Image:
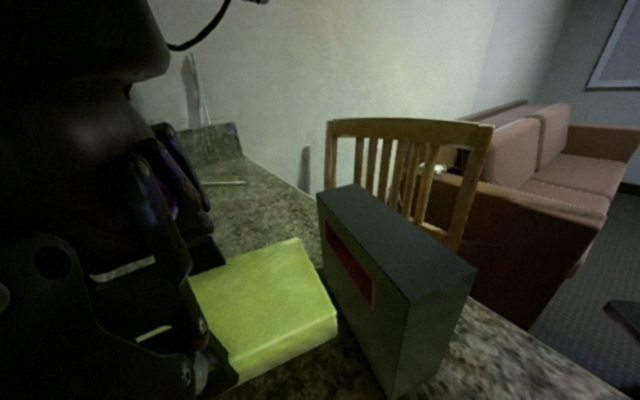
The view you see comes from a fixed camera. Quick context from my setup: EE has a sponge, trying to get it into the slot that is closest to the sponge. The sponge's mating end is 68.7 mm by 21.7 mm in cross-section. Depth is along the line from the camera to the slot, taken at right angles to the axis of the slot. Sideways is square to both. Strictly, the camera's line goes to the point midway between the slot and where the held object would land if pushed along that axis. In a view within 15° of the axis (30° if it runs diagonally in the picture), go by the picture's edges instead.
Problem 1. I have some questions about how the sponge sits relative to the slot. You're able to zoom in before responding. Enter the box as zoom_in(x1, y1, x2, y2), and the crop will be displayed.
zoom_in(160, 120, 440, 400)
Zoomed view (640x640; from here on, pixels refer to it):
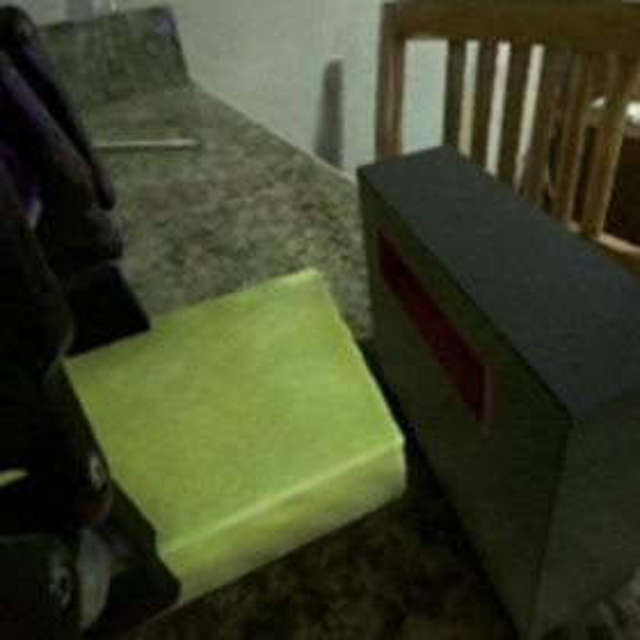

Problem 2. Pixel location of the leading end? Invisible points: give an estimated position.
(356,359)

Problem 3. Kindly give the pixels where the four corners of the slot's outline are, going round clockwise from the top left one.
(376,224), (486,367), (482,428), (380,274)

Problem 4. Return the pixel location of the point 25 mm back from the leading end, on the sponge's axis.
(271,393)

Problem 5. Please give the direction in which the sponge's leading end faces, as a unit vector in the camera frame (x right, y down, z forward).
[0.92, -0.25, 0.29]

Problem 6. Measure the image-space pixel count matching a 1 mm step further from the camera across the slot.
1.0

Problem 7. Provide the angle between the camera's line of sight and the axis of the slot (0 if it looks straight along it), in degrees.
72

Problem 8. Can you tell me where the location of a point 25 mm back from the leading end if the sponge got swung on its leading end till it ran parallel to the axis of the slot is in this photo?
(271,391)

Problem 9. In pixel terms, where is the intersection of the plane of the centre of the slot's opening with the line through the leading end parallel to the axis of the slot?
(435,330)
